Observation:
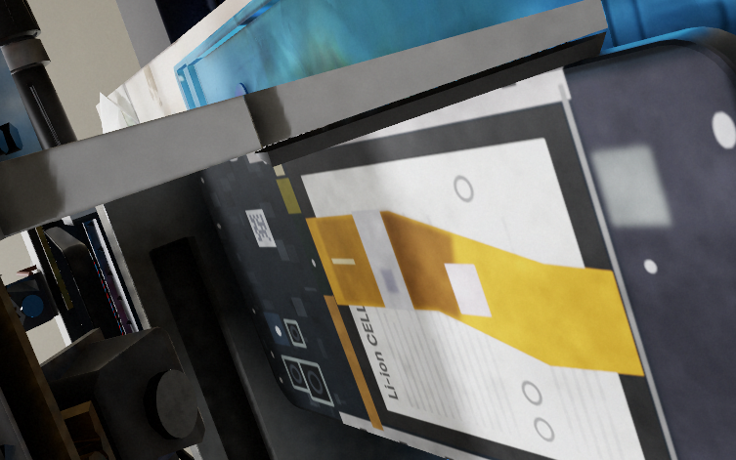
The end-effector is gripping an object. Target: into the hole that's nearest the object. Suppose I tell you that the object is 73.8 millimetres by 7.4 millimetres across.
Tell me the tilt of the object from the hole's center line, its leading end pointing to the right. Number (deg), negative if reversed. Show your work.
Leading end at [249, 279]
50 mm back along its center line: [339, 286]
If it were straight, that would be at [300, 302]
The difference has a component of 40.5 px to the right
At about 4.25 px/mm, that's 40.5 / 4.25 = 9.5 mm
Its back end leans asin(9.5 / 50) = 11° that way, so its leading end points to the left
Answer: -11

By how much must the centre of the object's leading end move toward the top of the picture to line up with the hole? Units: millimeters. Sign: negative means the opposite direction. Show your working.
Leading end at [249, 279], hole at [219, 371]
Gap along the axis ≈ 11.2 mm
Pushed straight in, it lands at [240, 275]
Its miss has a component of 94.5 px toward the top of the picture
Scale that way ≈ 3.45 px/mm
Offset = 94.5 / 3.45 = 27.4 mm
Answer: -27.4

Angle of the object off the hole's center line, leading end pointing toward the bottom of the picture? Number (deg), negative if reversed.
3

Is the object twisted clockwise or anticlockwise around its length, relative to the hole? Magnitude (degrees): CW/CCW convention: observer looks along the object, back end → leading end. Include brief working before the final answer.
Across its leading end, its midline runs from [205, 168] to [290, 385]
Matched to the hole, that would run from [208, 167] to [287, 386]
So it's rolled about 1° anticlockwise
Answer: anticlockwise, 1 degree
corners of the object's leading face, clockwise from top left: [193, 173], [217, 164], [301, 379], [279, 391]
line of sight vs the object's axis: 24 degrees
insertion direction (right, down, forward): [-0.36, -0.04, 0.93]
